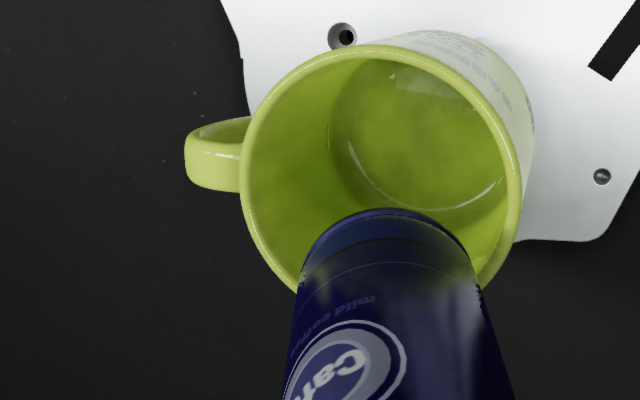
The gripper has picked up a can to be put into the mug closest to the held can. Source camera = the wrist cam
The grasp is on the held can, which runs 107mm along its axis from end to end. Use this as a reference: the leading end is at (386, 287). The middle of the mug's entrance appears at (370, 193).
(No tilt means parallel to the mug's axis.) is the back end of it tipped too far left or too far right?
right
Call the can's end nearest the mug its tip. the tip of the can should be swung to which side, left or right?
right
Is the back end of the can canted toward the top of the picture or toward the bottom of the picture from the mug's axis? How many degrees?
down, 6°
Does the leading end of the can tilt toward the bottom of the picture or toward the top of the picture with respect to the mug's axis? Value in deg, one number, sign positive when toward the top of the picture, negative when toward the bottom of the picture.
6
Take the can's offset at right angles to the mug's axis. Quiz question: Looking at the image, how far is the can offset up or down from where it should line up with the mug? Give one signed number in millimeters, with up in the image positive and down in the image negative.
-24.4 mm
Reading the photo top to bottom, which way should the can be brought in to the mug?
Toward the top
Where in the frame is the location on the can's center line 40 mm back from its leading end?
(392, 366)
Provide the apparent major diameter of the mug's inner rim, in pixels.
269 px
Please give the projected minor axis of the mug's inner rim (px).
251 px
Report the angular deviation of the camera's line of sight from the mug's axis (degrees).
21°
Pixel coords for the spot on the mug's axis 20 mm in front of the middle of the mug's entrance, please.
(352, 212)
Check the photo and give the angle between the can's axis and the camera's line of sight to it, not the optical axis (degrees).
28°
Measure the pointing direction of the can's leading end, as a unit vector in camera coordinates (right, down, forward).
[0.04, -0.37, 0.93]
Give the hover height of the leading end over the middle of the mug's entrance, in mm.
10.7 mm
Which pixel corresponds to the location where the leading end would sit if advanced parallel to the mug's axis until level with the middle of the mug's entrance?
(394, 274)
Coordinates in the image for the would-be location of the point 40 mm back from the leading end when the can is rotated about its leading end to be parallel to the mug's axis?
(347, 348)
